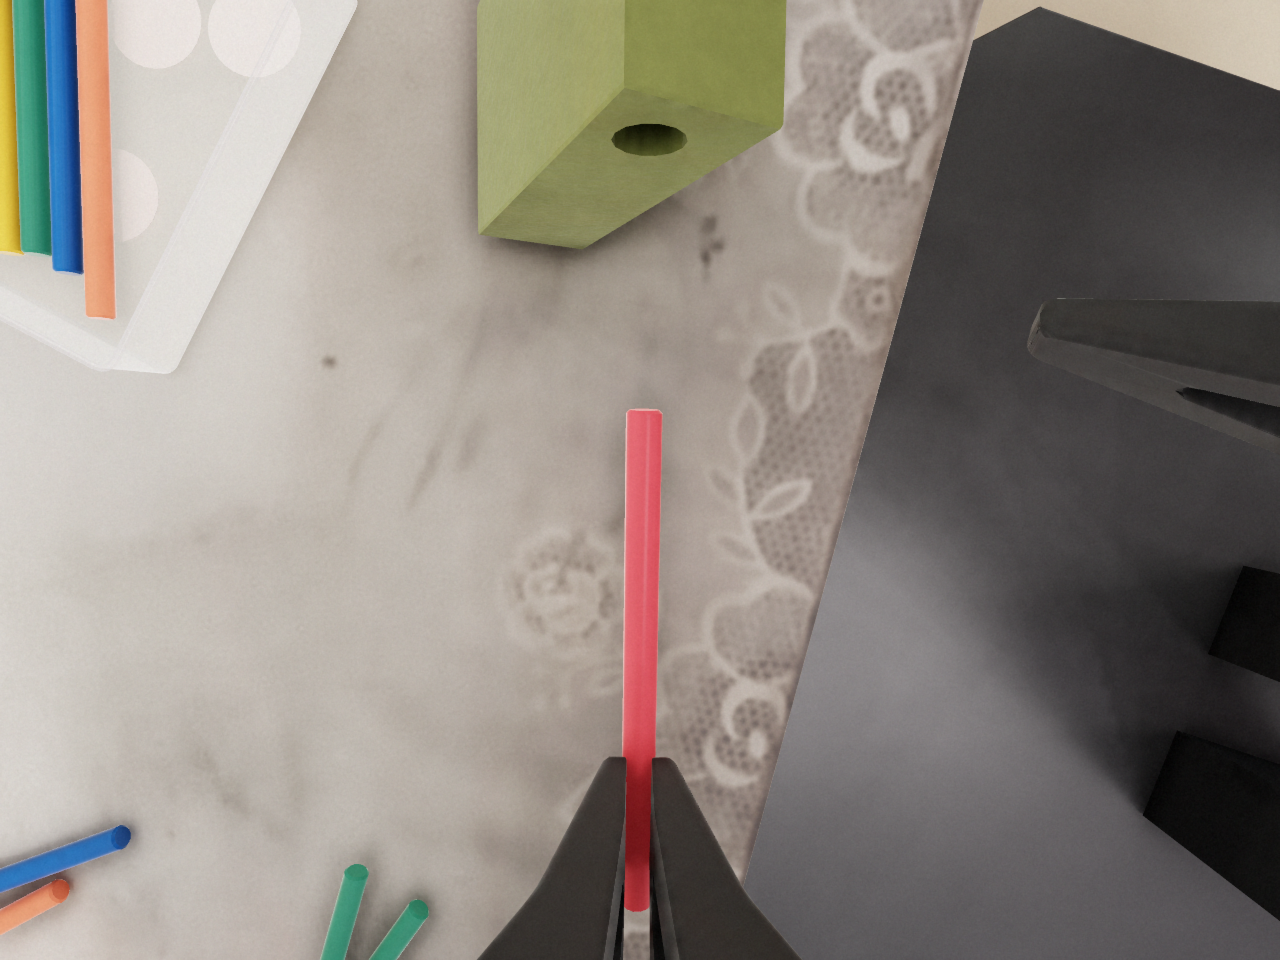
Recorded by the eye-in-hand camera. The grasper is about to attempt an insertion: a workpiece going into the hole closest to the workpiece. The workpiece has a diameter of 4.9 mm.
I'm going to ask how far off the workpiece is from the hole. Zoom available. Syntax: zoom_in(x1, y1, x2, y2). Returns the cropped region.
zoom_in(270, 0, 1050, 780)
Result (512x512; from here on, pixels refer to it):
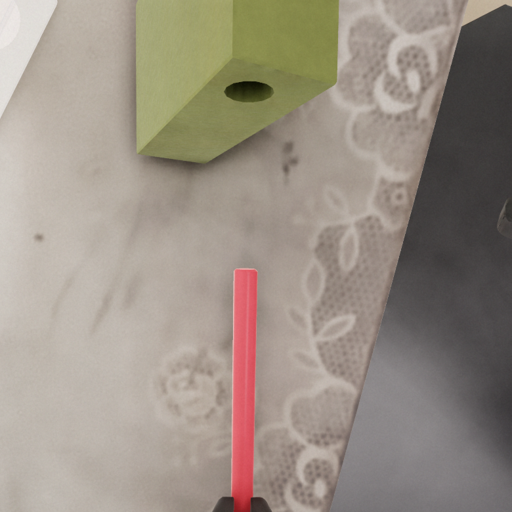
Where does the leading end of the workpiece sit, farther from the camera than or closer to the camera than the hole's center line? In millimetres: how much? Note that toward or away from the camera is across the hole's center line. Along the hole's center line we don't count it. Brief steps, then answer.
Leading end at [245, 268], hole at [249, 92]
Gap along the axis ≈ 33.6 mm
Pushed straight in, it lands at [247, 99]
Its miss has a component of 7.1 px farther from the camera
Scale that way ≈ 2.13 px/mm
Offset = 7.1 / 2.13 = 3.3 mm
Final answer: Farther, 3.3 mm
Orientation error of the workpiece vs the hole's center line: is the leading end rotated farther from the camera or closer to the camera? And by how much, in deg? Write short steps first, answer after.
If it were straight, the workpiece would be seen about 88° from end-on
It's seen about 94° from end-on
Its rear end leans 94 - 88 = 6° farther from the camera, so its leading end points closer to the camera
Final answer: Closer, 6°
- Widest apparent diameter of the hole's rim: 50 px
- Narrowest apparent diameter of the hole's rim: 21 px
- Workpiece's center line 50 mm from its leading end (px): [242, 493]
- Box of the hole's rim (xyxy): [224, 81, 273, 102]
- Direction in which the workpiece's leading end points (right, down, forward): [0.01, -0.99, -0.17]
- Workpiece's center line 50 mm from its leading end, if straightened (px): [242, 505]
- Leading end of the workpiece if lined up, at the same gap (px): [246, 268]
